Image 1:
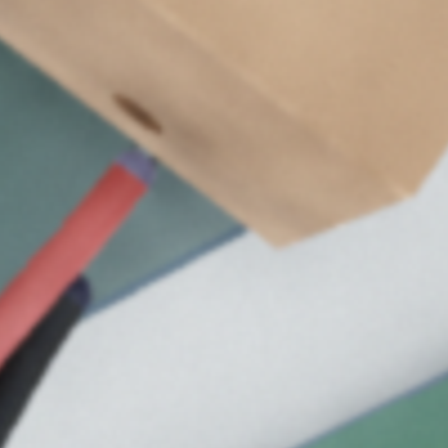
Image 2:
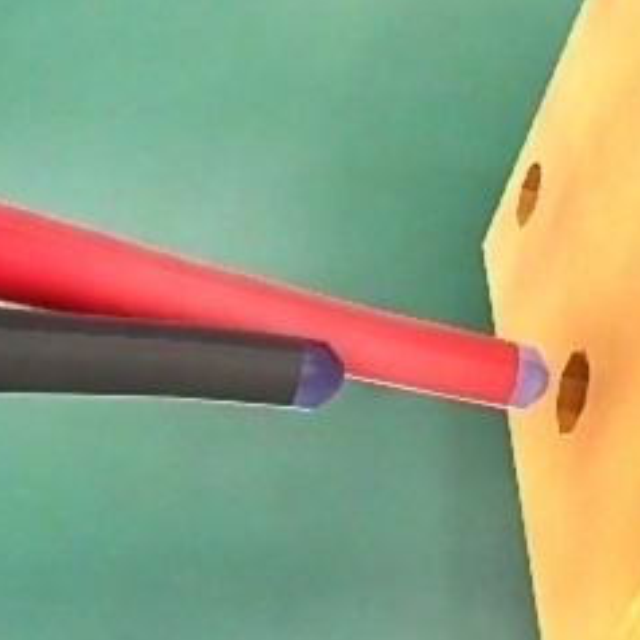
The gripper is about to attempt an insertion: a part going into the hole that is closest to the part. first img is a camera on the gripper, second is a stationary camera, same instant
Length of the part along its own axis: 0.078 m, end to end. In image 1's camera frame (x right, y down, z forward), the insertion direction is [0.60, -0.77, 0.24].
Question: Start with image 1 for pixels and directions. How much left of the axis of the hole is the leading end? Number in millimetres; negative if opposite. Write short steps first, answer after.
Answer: Leading end at (146, 155), hole at (137, 113)
Gap along the axis ≈ 4.0 mm
Pushed straight in, it lands at (166, 127)
Its miss has a component of 32.1 px right
Scale that way ≈ 8.65 px/mm
Offset = 32.1 / 8.65 = 3.7 mm
Answer: -3.7
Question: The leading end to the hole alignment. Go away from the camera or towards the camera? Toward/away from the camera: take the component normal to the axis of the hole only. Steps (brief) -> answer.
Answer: Image 1: leading end at (146, 155), hole at (137, 113)
Image 2: leading end at (546, 381), hole at (572, 391)
Let g be the gap along the axis, d the offset away from image 1's camera, and s the offset to the right in image 1
s ≈ 3.7 mm
In image 1 it looks 3.2 mm out along the axis: 0.97 g + 0.23 d = 3.2
In image 2 it looks -0.4 mm across the axis (down is positive): 0.8 d + 0.6 s = -0.4
Solving: g = 4.1 mm, d = -3.3 mm
Answer: Away
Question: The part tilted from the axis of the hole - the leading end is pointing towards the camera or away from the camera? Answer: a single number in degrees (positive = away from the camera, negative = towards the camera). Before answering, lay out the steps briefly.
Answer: If it were straight, the part would be seen about 78° from end-on
It's seen about 79° from end-on
Its rear end leans 79 - 78 = 1° away from the camera, so its leading end points towards the camera
Answer: -1
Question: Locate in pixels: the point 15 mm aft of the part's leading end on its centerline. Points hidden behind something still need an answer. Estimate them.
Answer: (67, 261)
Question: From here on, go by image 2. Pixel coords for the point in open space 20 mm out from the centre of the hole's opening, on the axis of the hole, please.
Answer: (323, 343)
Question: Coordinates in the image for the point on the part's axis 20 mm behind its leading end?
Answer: (272, 334)
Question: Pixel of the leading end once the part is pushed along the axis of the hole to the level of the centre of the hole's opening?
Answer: (593, 390)
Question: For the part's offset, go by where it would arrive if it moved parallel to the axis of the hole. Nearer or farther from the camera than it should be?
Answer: nearer
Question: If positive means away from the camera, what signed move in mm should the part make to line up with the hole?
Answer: +4.9 mm
